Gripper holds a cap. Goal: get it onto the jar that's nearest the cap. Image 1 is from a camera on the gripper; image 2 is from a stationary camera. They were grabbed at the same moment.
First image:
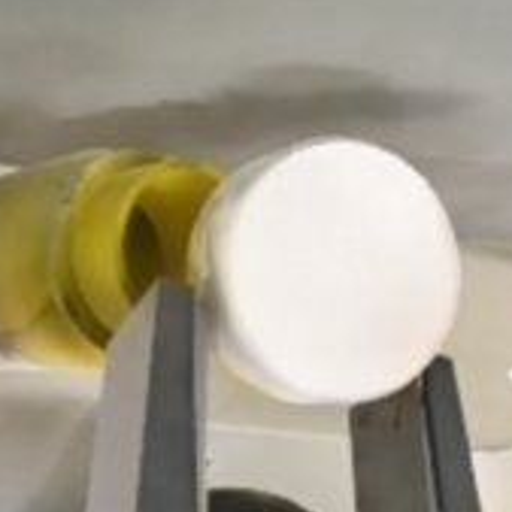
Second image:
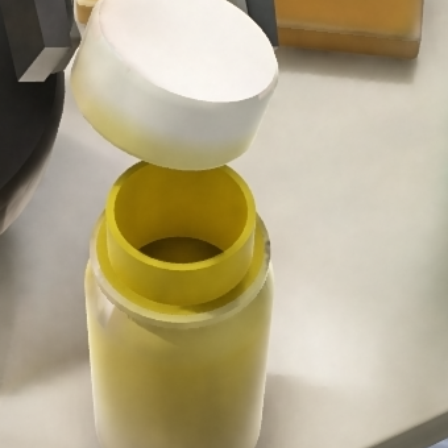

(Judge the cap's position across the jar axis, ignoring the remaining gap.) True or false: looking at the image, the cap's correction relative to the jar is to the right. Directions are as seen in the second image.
True
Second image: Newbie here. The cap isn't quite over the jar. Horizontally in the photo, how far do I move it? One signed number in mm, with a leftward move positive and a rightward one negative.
-3.1 mm
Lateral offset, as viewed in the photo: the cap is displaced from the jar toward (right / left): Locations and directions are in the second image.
Left
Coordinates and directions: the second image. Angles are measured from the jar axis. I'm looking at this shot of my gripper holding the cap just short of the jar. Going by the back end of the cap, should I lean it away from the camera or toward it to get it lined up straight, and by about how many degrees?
Toward the camera, 9°
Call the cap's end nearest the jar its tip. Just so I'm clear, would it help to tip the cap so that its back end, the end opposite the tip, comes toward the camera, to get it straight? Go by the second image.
Yes
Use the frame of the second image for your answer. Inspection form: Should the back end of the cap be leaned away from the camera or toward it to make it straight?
The back end should be leaned 9° toward the camera.
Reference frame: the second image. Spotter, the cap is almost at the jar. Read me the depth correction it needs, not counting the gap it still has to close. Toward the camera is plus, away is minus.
+3.8 mm
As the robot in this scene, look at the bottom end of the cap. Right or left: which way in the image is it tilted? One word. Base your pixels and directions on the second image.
left
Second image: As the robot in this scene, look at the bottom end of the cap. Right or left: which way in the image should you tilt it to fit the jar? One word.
right
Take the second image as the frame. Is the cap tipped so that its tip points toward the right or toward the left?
Its tip points toward the left.
